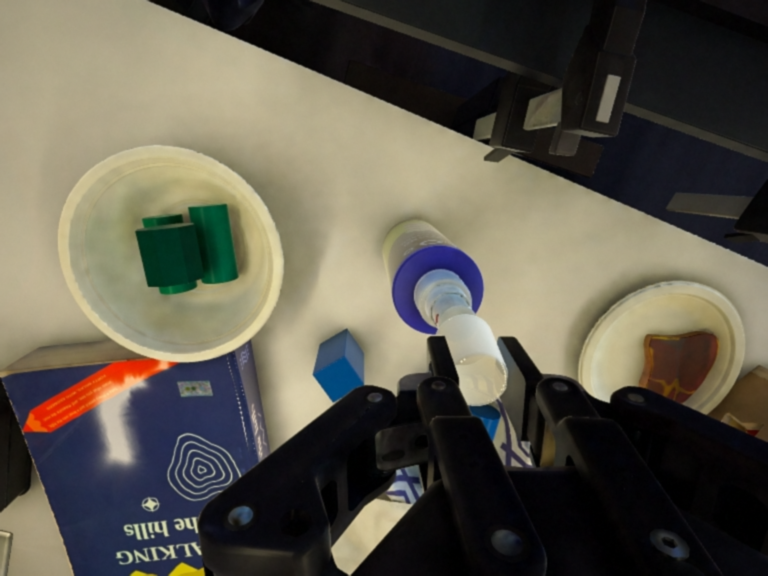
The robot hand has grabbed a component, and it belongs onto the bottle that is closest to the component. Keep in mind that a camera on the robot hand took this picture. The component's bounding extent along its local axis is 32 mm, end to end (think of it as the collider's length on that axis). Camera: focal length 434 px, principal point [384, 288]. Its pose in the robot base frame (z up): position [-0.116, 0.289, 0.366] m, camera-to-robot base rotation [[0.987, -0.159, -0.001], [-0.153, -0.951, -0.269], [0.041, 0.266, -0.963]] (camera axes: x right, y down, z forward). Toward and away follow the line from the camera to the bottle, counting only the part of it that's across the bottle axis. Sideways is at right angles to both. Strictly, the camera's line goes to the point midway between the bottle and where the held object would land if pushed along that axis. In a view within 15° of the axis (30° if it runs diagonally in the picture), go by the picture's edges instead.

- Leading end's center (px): [463, 341]
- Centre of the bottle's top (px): [458, 324]
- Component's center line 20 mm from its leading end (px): [472, 364]
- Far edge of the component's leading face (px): [476, 363]
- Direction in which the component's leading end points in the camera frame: [0.01, -0.33, 0.94]
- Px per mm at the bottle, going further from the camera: 2.1
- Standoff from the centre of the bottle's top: 8.6 mm
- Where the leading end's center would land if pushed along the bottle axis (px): [459, 333]
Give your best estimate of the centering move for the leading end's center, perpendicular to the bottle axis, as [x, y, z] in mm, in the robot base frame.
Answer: [0.0, 4.4, 0.0]
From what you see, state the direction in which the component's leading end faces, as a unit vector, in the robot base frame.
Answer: [0.06, 0.06, -1.00]
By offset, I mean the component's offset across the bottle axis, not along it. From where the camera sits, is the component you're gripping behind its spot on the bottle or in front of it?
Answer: Behind
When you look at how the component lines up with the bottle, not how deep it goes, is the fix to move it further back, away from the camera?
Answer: No
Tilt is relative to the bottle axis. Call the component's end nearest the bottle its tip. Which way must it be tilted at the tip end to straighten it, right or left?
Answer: left
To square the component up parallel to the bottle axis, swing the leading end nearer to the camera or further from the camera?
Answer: Further
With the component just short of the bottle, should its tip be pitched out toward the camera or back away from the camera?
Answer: Back away from the camera
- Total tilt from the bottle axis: 4.7°
